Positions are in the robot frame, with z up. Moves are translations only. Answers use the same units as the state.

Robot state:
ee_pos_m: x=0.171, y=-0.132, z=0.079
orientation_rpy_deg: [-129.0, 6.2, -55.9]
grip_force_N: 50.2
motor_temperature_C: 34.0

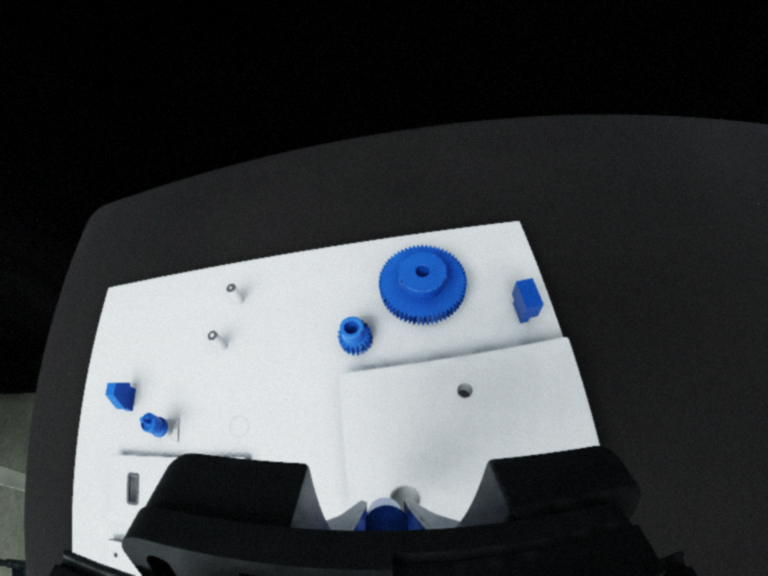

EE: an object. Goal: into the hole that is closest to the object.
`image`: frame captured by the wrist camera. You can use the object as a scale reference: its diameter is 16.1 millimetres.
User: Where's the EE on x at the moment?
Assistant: 0.171 m
